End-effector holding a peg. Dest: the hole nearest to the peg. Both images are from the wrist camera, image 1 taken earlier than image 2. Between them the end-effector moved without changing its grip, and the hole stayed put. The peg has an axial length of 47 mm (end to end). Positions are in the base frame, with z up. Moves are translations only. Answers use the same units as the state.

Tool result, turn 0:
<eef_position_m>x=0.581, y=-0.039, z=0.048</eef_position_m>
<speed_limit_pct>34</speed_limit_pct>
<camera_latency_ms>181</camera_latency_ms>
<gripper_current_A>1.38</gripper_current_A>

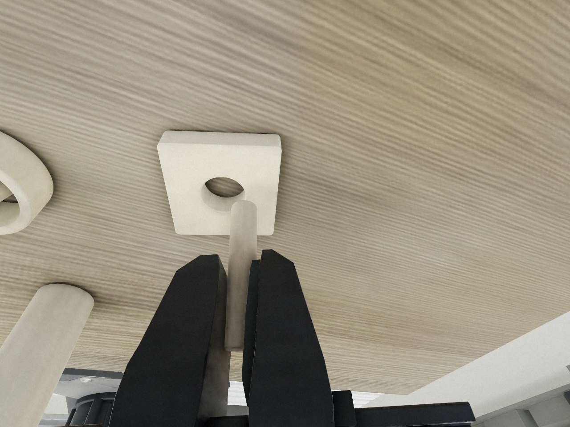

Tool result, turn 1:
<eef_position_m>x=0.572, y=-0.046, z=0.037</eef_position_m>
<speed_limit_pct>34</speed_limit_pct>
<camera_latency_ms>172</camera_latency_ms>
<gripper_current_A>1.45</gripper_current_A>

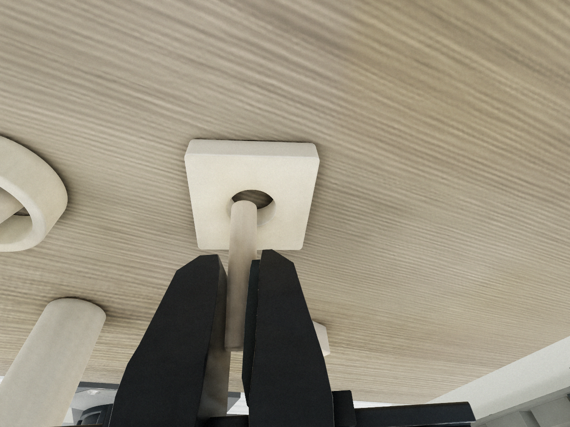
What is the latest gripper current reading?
1.45 A
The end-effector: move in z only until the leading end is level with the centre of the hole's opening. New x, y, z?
x=0.572, y=-0.046, z=0.035
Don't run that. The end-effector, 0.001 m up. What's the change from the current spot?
x=0.000, y=0.000, z=0.001
